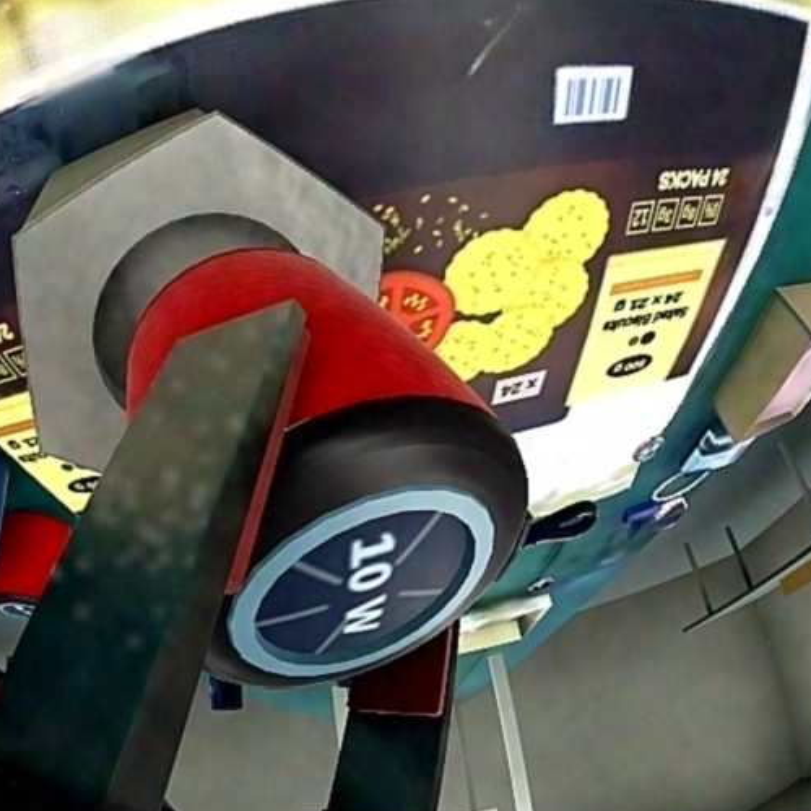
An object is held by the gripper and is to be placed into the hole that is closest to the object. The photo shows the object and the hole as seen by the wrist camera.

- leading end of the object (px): (250, 364)
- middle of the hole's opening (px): (214, 332)
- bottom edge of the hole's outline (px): (219, 438)
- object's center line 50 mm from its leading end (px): (302, 465)
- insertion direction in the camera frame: [-0.35, -0.42, 0.84]
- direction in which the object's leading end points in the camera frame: [-0.27, -0.53, 0.80]
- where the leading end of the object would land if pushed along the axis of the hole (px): (233, 346)
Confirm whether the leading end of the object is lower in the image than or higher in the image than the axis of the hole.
lower
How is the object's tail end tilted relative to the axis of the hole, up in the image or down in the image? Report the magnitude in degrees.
down, 7 deg
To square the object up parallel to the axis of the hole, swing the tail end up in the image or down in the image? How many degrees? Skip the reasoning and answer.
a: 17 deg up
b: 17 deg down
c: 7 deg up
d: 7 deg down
c
